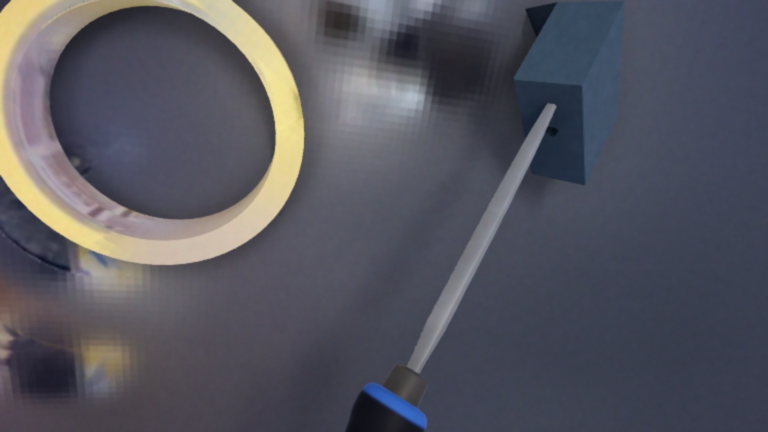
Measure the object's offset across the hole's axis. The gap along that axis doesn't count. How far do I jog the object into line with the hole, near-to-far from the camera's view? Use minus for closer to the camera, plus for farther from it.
+17.9 mm

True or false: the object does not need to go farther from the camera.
False
